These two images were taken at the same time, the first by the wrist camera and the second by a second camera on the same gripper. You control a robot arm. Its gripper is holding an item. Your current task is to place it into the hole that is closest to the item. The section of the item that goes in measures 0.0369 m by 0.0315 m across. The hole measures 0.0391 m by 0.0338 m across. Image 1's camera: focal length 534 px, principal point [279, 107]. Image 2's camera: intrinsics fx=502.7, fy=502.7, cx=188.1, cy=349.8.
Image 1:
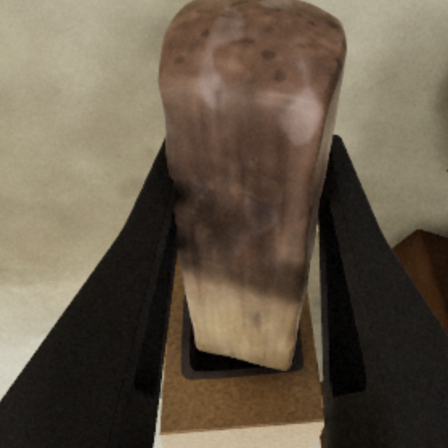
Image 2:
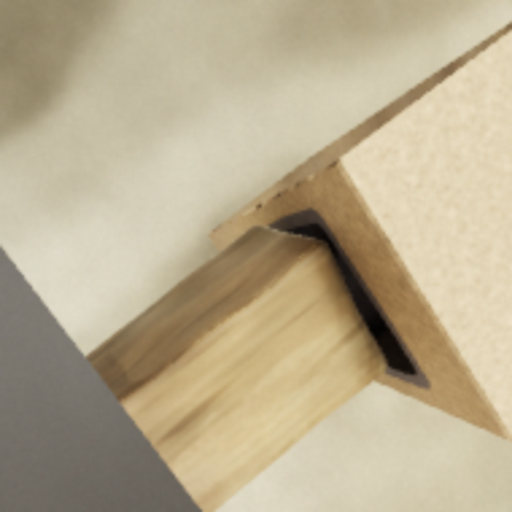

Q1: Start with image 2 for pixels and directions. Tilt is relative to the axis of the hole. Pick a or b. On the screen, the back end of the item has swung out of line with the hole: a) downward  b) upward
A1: a
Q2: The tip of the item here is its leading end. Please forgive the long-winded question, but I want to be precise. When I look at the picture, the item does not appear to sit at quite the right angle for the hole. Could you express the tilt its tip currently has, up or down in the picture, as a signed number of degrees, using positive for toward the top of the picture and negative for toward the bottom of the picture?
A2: +2°
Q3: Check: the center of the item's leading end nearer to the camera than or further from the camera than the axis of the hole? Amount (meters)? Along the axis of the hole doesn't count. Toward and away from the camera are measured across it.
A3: 0.0012 m nearer
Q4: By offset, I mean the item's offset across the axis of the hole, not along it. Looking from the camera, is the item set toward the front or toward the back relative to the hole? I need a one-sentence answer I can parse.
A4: It is set toward the front.
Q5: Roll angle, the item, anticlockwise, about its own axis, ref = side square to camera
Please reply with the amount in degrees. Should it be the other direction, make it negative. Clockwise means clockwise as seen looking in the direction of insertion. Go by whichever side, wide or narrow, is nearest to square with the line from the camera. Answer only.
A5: -32
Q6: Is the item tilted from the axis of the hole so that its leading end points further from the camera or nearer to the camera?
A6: further
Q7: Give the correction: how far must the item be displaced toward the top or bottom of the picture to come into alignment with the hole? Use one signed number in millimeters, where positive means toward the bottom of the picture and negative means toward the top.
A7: +3.7 mm
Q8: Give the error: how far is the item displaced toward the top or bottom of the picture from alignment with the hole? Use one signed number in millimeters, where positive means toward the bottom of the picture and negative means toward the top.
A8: -3.7 mm
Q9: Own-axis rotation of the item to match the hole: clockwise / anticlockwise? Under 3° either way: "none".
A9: anticlockwise
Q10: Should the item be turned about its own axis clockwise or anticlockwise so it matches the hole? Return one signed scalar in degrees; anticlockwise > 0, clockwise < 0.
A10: +18
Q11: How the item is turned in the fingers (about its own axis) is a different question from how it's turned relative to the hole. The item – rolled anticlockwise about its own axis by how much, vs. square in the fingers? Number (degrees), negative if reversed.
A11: -14
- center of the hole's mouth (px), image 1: [241, 323]
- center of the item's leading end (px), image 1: [251, 321]
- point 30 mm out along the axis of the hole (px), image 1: [242, 285]
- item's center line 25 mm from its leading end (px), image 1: [251, 293]
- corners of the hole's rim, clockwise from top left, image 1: [191, 285], [286, 280], [296, 365], [188, 372]
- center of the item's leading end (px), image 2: [322, 291]
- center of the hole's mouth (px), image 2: [338, 298]
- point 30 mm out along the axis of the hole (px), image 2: [234, 376]
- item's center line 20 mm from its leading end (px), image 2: [254, 345]
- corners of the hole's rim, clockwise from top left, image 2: [271, 234], [319, 220], [422, 379], [352, 354]
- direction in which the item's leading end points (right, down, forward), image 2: [0.78, -0.62, 0.05]
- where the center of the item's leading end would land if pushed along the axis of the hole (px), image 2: [330, 285]
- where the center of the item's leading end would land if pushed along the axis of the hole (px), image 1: [251, 323]
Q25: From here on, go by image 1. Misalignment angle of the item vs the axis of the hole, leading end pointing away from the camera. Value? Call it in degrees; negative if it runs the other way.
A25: +3
